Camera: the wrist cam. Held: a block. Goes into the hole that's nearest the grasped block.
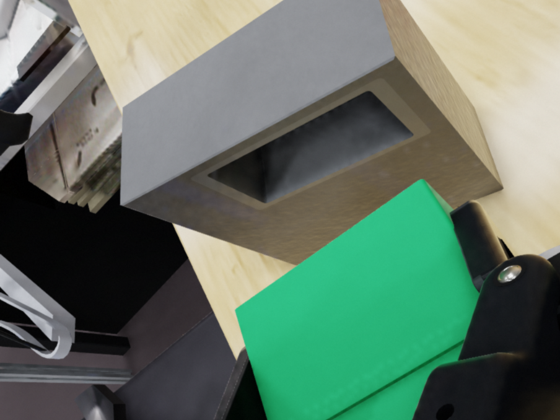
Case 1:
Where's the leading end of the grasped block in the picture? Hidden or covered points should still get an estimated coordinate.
x=350, y=262

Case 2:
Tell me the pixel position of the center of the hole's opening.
x=309, y=155

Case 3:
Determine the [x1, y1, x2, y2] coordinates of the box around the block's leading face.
[232, 177, 461, 327]

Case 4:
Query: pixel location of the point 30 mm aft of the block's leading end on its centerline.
x=396, y=361

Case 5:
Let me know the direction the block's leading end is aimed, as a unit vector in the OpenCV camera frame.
[-0.35, -0.74, 0.57]

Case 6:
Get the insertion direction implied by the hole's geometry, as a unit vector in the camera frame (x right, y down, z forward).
[-0.15, -0.88, 0.45]

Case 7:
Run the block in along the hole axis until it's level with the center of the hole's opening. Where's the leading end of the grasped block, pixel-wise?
x=325, y=135

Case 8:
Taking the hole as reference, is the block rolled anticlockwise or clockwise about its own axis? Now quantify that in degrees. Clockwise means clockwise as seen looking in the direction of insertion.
Clockwise, 2°

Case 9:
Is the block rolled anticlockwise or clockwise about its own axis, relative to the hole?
Clockwise

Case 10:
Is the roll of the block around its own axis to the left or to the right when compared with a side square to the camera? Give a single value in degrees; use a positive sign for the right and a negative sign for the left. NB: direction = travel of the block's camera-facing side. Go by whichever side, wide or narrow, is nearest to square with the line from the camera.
-19

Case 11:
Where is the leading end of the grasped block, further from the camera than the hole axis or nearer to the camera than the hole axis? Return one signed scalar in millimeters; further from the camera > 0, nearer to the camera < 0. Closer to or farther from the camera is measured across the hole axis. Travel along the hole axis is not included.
-10.6

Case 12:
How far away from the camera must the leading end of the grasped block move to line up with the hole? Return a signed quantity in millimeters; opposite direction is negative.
10.6

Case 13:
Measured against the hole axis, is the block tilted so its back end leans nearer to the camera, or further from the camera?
Nearer

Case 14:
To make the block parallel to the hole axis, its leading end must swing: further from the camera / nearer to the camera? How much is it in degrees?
Nearer, 9°

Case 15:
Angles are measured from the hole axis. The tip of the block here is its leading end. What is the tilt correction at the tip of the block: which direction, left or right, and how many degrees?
Right, 13°
